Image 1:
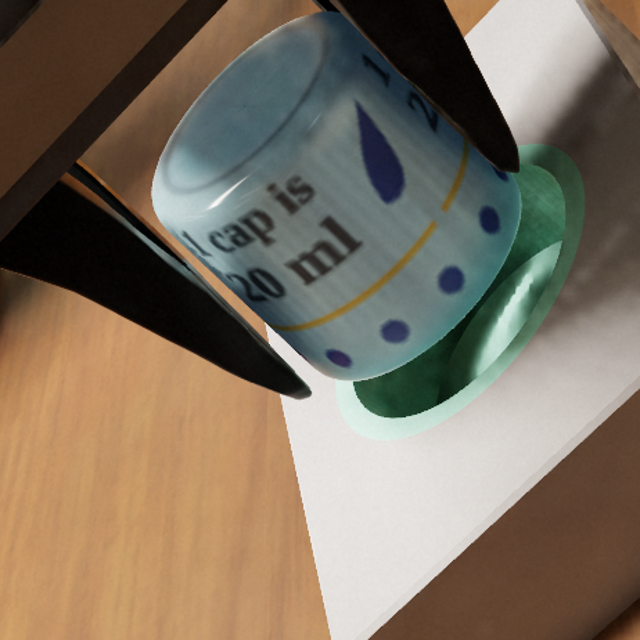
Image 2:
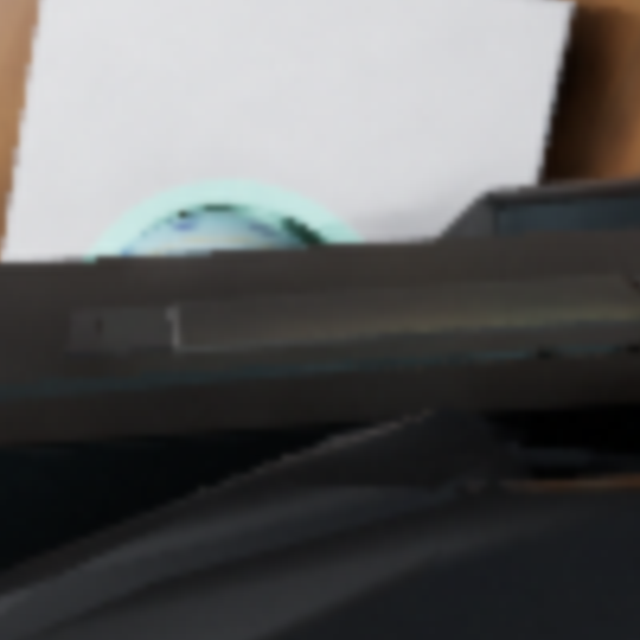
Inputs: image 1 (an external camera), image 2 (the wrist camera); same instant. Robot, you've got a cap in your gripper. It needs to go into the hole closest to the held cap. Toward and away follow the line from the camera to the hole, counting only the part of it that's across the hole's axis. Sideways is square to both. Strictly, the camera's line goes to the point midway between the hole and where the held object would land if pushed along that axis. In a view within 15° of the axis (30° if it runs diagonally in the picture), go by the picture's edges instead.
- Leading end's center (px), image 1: (417, 275)
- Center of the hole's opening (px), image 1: (454, 288)
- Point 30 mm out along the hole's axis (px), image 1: (266, 144)
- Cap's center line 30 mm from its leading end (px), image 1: (244, 107)
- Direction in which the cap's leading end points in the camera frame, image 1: [0.57, 0.53, 0.63]
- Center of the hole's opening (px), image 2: (231, 347)
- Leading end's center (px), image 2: (216, 345)
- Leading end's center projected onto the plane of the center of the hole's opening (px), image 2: (218, 333)
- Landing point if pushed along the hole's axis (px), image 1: (441, 293)
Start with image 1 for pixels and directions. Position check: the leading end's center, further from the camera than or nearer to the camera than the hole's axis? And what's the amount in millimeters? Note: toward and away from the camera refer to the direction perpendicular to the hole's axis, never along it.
Further, 2 mm
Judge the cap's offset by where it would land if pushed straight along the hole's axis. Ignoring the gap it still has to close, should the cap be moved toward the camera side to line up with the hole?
Yes
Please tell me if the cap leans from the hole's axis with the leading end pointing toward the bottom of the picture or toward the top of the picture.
Down
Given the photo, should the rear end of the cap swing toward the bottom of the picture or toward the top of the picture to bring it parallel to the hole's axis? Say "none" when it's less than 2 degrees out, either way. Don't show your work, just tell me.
Down
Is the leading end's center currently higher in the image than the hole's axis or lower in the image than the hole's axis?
Lower
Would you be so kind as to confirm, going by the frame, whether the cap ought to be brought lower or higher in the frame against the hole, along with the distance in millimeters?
Higher, 1 mm
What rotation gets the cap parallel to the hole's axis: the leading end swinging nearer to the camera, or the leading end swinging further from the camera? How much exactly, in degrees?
Nearer, 1 degree
